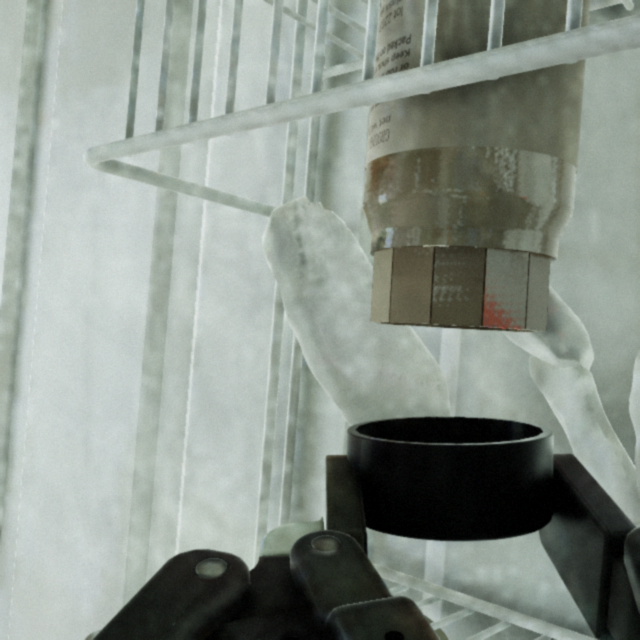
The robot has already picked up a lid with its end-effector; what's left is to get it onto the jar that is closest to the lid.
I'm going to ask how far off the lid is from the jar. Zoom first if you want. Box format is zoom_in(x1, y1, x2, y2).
zoom_in(290, 260, 580, 550)
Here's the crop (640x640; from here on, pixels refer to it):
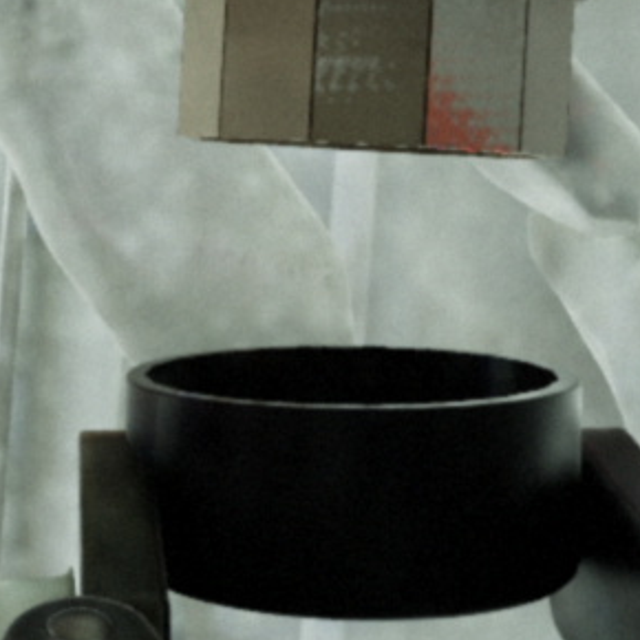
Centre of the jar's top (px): (367,149)
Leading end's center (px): (347,372)
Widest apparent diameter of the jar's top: 383 px
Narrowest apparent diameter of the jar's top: 7 px
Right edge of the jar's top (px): (566,162)
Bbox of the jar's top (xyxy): [180, 137, 562, 162]
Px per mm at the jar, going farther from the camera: 0.1
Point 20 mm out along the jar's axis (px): (355,344)
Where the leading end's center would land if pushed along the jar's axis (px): (361,148)
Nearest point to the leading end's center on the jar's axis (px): (353,369)

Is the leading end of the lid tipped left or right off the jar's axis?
Left

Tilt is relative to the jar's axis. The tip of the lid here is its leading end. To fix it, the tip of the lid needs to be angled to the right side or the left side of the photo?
It needs to be angled to the right side.

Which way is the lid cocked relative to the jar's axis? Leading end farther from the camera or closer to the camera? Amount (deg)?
Closer, 1°

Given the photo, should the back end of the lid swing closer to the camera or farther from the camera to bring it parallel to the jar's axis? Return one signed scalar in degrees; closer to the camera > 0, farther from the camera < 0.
1
